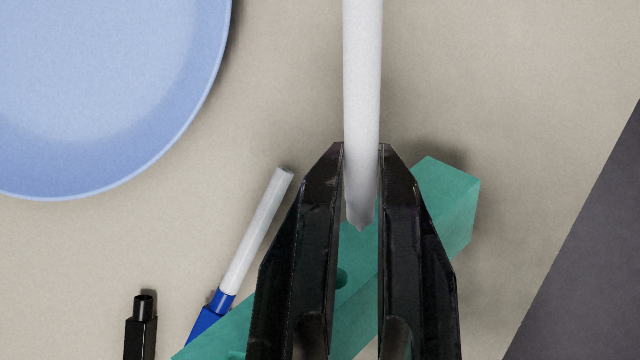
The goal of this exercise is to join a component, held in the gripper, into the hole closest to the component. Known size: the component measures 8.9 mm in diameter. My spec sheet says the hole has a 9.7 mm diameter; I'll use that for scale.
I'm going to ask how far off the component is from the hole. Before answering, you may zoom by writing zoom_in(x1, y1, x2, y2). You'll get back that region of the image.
zoom_in(240, 80, 470, 310)
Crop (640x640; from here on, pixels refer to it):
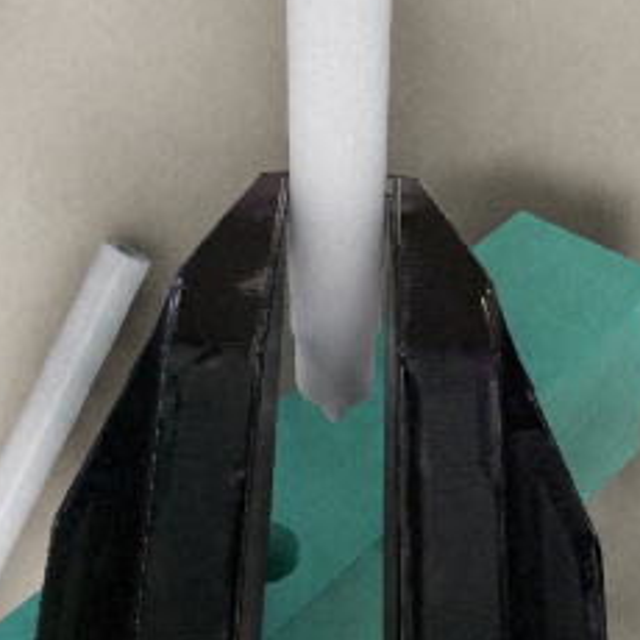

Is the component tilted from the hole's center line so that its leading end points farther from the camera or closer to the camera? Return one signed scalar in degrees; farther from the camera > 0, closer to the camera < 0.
4

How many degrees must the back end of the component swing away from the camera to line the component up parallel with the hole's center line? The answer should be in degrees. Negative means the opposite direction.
4
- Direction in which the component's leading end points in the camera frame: [0.04, 0.74, 0.67]
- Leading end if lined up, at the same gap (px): (253, 419)
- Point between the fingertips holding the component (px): (338, 189)
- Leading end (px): (335, 418)
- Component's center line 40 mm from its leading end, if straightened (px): (336, 93)

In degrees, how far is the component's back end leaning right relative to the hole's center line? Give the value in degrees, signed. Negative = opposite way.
0
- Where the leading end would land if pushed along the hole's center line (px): (334, 551)
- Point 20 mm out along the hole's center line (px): (253, 423)
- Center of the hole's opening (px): (258, 551)

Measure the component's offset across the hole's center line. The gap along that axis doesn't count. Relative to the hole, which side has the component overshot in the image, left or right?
Right

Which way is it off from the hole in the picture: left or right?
Right
